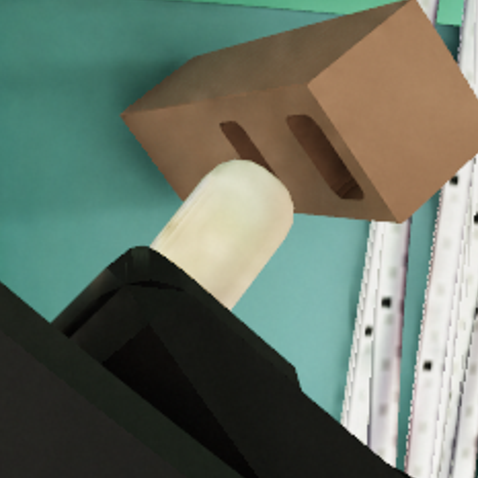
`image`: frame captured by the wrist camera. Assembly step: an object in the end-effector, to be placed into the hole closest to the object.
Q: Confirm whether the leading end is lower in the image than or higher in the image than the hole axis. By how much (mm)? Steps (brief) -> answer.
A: Leading end at [268, 176], hole at [324, 157]
Gap along the axis ≈ 11.4 mm
Pushed straight in, it lands at [316, 136]
Its miss has a component of 21.7 px up in the image
Scale that way ≈ 5.71 px/mm
Offset = 21.7 / 5.71 = 3.8 mm
Final answer: 3.8 mm higher
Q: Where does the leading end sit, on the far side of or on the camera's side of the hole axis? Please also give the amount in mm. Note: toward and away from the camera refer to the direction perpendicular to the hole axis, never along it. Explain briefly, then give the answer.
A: Leading end at [268, 176], hole at [324, 157]
Gap along the axis ≈ 11.4 mm
Pushed straight in, it lands at [316, 136]
Its miss has a component of 7.8 px towards the camera
Scale that way ≈ 2.1 px/mm
Offset = 7.8 / 2.1 = 3.7 mm
Final answer: 3.7 mm to the camera's side
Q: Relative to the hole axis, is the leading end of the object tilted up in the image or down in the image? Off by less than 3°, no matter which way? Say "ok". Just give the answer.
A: Up
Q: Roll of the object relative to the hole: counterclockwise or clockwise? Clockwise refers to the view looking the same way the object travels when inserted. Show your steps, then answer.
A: Across its leading end, its midline runs from [243, 155] to [293, 197]
Matched to the hole, that would run from [246, 155] to [291, 197]
So it's rolled about 13° counterclockwise
Final answer: Counterclockwise
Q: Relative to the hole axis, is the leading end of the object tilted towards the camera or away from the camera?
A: Towards
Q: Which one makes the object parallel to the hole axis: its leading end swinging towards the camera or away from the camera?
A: Away
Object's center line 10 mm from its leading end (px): [233, 221]
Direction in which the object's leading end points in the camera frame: [0.60, -0.76, 0.24]
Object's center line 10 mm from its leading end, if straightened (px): [225, 213]
